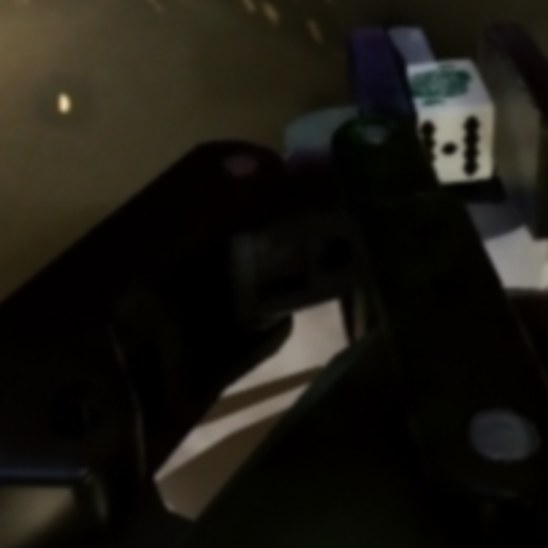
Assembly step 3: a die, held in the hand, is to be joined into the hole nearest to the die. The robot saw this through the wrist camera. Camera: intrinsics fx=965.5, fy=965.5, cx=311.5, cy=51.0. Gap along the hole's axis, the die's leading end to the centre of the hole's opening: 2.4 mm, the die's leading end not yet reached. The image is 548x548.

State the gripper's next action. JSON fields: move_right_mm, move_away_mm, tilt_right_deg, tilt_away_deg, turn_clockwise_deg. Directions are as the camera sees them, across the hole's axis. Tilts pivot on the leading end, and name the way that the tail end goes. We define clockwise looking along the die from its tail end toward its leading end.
{"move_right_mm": 0.3, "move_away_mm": -0.1, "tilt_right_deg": 1, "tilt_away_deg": 1, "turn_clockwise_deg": 4}
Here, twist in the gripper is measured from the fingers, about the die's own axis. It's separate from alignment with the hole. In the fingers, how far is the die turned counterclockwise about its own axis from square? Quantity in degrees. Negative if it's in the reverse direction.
+2.7
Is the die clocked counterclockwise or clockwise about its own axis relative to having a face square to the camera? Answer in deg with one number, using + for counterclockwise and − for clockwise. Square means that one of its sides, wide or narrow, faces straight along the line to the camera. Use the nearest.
+13.7
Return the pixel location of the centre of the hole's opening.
(440, 169)
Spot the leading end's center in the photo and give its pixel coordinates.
(438, 158)
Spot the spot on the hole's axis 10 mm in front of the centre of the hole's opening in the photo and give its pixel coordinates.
(442, 123)
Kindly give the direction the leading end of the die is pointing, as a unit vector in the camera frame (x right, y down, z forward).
[0.05, 0.86, 0.51]
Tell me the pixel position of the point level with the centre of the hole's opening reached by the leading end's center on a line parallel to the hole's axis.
(438, 168)
